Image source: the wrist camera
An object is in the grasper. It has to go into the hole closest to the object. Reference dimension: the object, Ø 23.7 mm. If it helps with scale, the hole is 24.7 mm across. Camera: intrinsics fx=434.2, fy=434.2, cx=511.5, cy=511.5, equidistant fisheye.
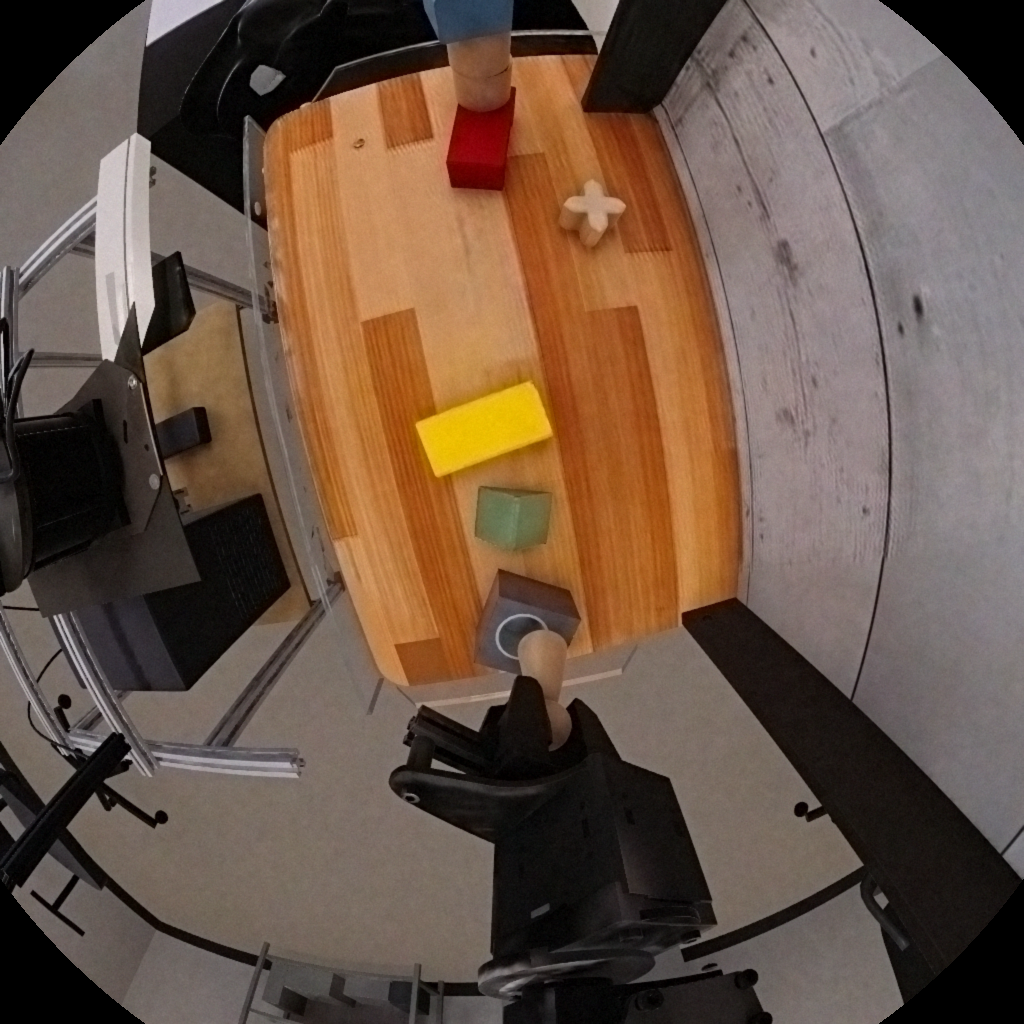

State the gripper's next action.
Tilt the object's tail end 5° right and 3° to the near side, pivoting on its leading end. Shift the object 8.8 mm left and 1.9 mm to the far side. Then push it straight in.
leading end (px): [542, 650]
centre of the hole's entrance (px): [522, 637]
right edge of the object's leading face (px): [567, 647]
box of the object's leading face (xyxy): [517, 629, 567, 669]
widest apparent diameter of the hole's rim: 48 px
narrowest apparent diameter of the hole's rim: 40 px
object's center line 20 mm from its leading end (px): [543, 676]
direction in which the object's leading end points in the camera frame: [0.04, -0.30, 0.95]
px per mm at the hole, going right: 1.9
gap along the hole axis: 18.2 mm
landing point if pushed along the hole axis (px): [538, 631]
